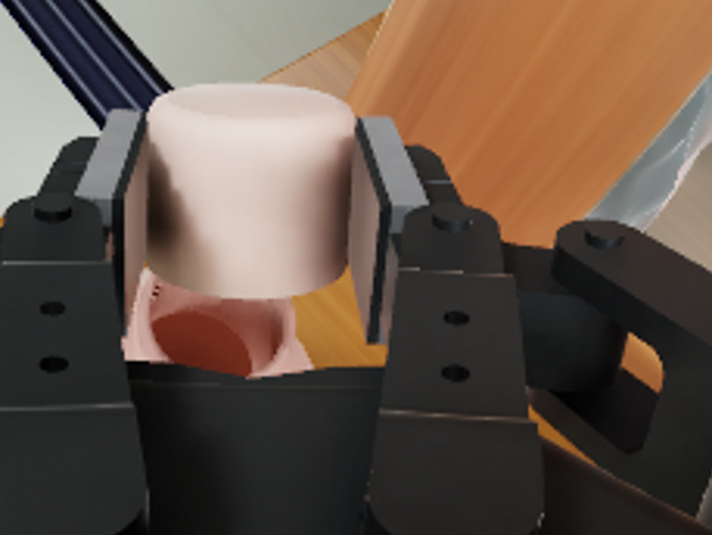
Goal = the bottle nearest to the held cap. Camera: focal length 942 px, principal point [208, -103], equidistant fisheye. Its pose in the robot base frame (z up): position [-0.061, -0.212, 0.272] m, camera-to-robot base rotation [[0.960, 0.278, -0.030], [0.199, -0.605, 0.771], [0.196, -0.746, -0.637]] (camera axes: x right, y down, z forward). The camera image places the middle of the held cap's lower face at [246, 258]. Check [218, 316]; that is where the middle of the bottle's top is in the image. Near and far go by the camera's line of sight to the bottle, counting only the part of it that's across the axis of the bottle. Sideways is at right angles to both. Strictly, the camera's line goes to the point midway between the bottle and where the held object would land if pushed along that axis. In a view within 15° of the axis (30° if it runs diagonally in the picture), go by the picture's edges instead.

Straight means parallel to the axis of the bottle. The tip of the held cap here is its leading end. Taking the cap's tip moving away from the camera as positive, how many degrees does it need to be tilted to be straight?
36.0°

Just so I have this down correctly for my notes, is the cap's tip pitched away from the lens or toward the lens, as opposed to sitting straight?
Toward

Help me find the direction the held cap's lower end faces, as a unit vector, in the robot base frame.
[0.25, -0.62, -0.75]

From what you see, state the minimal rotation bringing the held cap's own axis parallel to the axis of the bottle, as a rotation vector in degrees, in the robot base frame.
[39, 16, 0]

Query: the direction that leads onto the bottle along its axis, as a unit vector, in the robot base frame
[0.00, 0.00, -1.00]

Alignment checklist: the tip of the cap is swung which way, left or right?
right

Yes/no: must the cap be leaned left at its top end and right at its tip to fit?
no

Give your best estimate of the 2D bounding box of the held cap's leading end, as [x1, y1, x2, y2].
[145, 225, 346, 299]

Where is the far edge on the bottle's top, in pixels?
[249, 255]

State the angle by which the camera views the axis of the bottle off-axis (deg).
26.7 degrees

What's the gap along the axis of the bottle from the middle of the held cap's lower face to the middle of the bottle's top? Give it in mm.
21.2 mm

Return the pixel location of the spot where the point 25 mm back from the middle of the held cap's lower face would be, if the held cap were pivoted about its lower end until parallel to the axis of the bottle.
[285, 181]

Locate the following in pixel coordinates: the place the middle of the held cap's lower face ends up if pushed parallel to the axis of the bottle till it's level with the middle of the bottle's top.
[219, 309]
